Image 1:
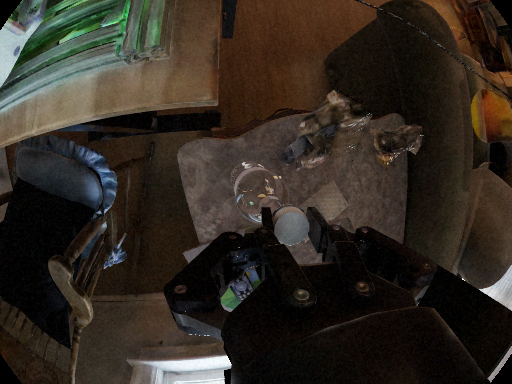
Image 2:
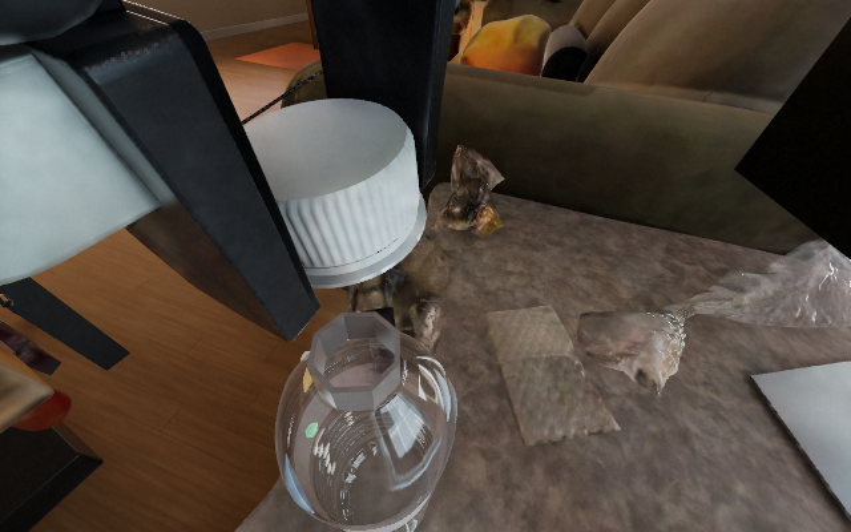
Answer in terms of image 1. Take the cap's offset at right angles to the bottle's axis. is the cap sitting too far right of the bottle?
yes
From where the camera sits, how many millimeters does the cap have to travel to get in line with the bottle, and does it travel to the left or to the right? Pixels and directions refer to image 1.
5 mm, to the left
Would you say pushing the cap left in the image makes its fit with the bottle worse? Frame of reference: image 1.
No
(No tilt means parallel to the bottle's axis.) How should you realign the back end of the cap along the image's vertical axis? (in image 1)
Tilt it down
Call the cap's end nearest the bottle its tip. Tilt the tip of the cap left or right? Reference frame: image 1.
Left
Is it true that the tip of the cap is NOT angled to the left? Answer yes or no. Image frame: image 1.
yes
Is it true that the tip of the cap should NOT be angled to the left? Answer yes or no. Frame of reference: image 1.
no
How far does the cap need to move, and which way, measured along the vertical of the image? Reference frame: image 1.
2 mm toward the bottom
